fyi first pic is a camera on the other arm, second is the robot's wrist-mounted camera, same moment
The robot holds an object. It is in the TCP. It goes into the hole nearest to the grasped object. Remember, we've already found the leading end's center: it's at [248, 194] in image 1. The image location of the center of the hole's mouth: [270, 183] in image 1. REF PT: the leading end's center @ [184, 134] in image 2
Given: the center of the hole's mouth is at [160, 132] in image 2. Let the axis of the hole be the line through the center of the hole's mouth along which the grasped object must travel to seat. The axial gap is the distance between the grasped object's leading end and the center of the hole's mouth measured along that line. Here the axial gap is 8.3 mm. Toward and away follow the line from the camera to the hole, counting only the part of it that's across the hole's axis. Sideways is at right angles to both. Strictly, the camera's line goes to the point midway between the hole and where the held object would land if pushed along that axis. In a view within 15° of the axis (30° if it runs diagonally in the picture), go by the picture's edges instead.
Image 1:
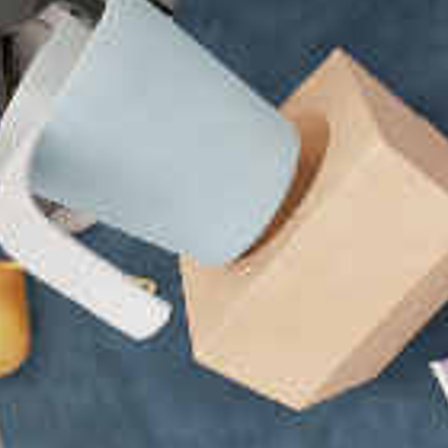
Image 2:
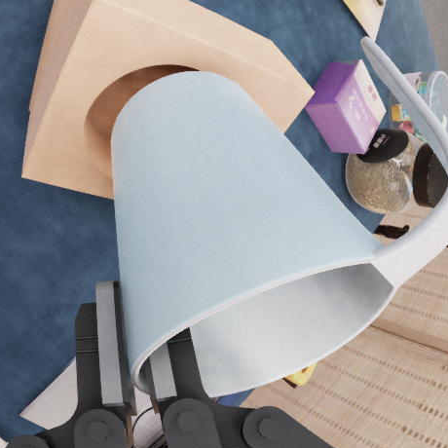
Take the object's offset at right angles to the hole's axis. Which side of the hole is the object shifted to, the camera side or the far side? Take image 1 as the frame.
The camera side, 5.5 mm.
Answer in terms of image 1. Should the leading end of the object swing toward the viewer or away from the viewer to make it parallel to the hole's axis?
toward
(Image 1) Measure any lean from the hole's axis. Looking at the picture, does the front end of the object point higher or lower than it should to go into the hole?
higher
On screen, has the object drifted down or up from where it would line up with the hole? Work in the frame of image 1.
Down
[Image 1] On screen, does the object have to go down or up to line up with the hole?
Up
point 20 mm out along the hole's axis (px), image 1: [235, 159]
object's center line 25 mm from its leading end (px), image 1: [202, 166]
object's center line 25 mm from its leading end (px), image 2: [200, 171]
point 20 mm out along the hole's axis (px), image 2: [168, 161]
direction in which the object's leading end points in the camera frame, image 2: [-0.23, -0.60, 0.76]
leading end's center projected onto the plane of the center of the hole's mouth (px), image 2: [180, 123]
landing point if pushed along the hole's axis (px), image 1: [263, 204]
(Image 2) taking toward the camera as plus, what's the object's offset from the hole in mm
+1.8 mm
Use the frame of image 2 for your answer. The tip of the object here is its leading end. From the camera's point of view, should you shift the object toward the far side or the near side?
The far side
